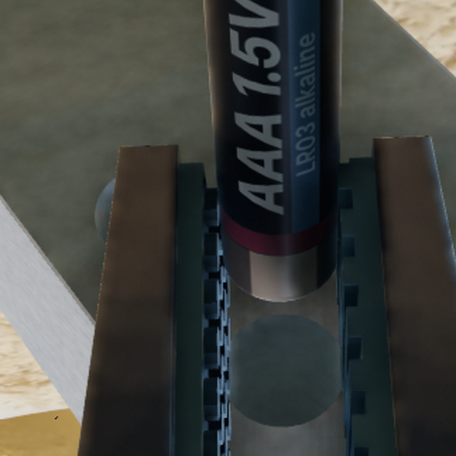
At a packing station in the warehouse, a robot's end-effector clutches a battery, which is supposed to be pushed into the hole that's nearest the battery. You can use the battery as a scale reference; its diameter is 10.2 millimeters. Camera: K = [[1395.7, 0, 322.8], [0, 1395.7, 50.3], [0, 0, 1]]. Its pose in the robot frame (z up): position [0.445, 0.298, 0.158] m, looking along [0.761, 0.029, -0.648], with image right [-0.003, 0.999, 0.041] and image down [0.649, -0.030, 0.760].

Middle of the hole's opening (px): (283, 369)
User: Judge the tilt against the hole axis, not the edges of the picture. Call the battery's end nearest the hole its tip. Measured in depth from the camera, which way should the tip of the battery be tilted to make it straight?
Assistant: Away from the camera
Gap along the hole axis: 19.3 mm
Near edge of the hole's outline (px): (285, 427)
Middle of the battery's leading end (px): (280, 265)
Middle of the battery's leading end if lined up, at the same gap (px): (278, 266)
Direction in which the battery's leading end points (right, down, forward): [0.00, 0.73, 0.68]
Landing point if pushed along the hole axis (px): (284, 368)
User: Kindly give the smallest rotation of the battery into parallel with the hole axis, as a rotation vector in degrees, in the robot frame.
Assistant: [0, 6, 0]
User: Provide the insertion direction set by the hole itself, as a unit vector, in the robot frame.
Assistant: [1.00, 0.00, 0.00]
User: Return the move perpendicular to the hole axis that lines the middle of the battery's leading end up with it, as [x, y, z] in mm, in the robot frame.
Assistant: [0.0, -0.2, 0.0]
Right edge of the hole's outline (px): (345, 366)
